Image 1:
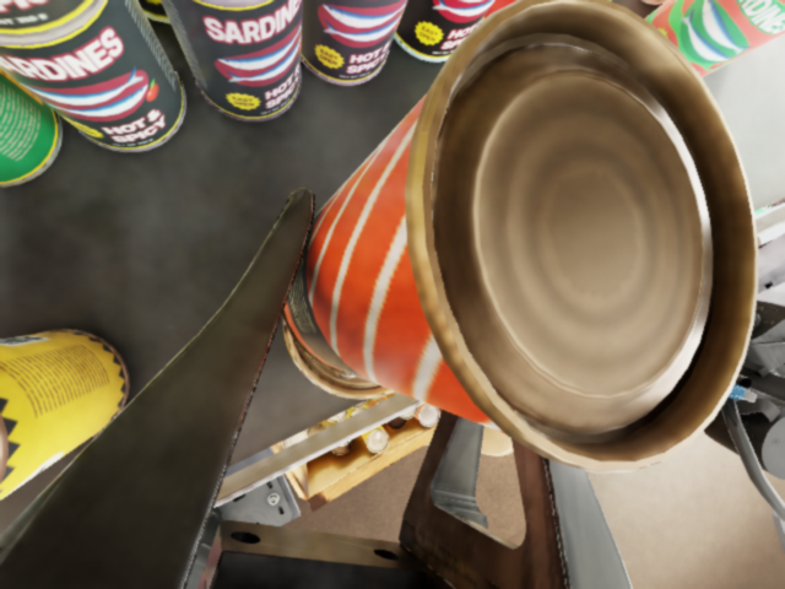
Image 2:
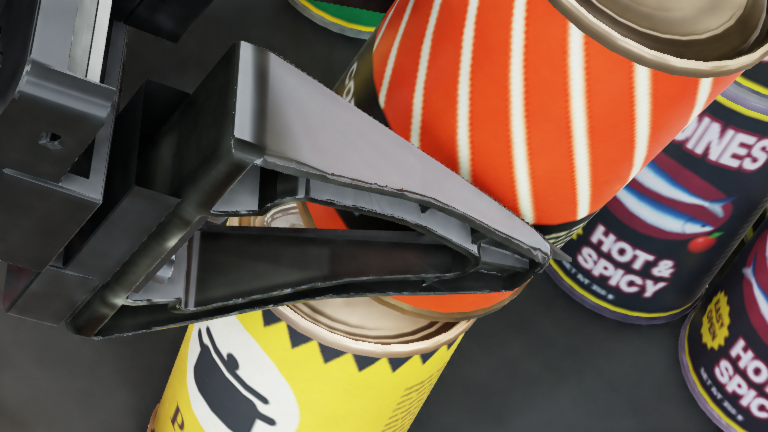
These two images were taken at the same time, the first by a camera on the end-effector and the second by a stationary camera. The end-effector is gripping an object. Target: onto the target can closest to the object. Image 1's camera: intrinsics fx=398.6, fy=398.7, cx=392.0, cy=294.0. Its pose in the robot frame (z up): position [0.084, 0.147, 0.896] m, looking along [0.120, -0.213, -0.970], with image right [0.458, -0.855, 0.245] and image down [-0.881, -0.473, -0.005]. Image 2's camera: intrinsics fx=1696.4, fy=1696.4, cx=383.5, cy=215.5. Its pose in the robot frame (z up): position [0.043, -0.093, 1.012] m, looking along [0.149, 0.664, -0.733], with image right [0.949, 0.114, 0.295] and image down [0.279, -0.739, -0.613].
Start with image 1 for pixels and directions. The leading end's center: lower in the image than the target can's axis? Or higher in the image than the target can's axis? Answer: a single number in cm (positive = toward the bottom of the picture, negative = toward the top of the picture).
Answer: -0.98

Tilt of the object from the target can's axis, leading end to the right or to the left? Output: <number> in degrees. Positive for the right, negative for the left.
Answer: -10

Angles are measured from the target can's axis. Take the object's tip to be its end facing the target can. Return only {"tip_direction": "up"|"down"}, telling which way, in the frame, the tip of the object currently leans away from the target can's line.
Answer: {"tip_direction": "down"}

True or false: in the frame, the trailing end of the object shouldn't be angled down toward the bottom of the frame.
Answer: False

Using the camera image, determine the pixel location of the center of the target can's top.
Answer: (366,318)

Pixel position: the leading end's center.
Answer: (364,288)

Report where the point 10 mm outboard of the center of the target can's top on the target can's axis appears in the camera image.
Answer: (372,320)

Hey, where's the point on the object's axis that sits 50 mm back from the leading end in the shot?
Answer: (449,268)

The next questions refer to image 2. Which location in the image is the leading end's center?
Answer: (418,199)

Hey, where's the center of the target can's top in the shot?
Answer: (366,235)

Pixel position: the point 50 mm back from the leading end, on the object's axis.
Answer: (539,58)

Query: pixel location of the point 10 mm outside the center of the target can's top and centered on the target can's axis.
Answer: (381,203)

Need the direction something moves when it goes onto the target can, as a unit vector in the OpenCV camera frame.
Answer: [-0.30, 0.61, 0.73]

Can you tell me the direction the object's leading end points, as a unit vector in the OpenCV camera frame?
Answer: [-0.40, 0.48, 0.78]

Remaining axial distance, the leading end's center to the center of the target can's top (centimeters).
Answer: 0.72 cm

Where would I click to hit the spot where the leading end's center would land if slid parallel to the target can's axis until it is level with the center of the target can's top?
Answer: (407,221)

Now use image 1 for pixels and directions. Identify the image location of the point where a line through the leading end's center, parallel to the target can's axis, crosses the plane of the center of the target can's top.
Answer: (360,288)
